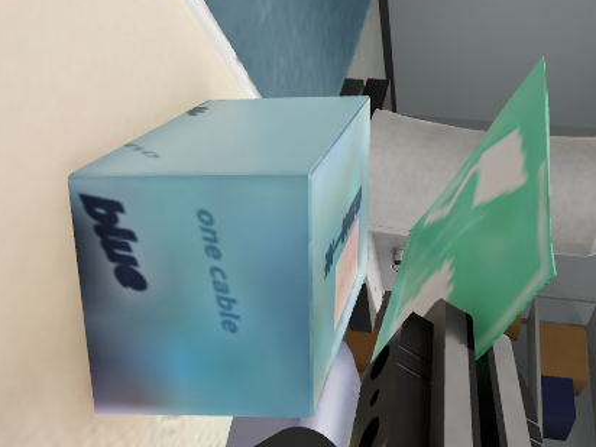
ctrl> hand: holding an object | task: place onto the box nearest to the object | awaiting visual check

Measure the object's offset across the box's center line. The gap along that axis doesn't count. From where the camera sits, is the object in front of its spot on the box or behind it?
in front
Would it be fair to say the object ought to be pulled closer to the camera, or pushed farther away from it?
pushed
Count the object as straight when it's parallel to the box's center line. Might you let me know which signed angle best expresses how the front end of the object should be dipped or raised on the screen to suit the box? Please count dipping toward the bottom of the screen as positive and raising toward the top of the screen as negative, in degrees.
+23°
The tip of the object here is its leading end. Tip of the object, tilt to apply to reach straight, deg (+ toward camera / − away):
-16°
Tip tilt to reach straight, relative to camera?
16° away from the camera.
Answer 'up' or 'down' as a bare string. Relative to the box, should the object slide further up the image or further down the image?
down
